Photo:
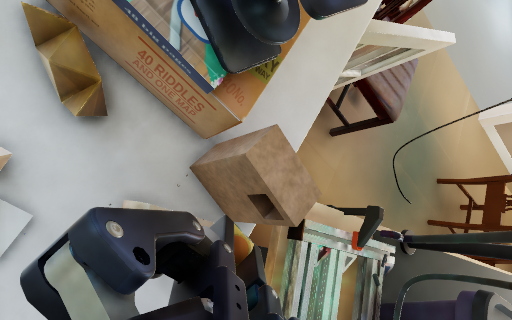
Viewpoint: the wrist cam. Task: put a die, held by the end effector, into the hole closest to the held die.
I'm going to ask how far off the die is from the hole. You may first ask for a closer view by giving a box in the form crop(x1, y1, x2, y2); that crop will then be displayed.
crop(210, 160, 320, 270)
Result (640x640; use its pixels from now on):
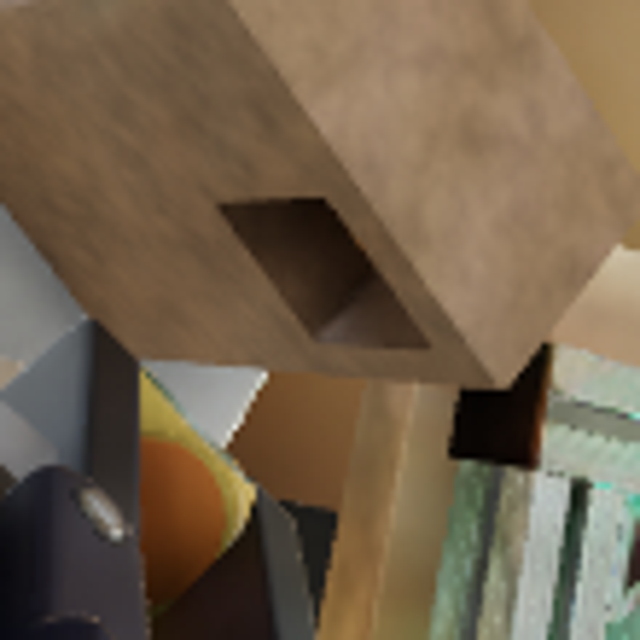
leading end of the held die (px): (193, 422)
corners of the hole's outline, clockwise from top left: (212, 202), (327, 197), (436, 351), (315, 344)
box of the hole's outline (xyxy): [212, 197, 436, 351]
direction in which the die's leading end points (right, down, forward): [0.72, -0.68, 0.14]
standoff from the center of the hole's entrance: 19.1 mm
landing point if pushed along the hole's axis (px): (307, 292)
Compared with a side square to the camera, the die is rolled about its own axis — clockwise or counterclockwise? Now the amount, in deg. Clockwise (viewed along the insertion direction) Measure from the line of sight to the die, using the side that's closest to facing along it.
clockwise, 20.7°
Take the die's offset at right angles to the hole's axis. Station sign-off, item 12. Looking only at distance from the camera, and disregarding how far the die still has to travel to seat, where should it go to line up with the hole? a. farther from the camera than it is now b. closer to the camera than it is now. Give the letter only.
b
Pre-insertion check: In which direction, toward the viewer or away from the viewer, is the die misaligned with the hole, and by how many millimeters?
Away from the viewer, 5.3 mm
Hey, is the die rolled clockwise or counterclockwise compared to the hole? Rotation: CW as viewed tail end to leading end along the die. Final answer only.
counterclockwise
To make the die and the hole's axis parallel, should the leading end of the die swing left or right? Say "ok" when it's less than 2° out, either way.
left
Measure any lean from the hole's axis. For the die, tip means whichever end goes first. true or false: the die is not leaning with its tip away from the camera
true
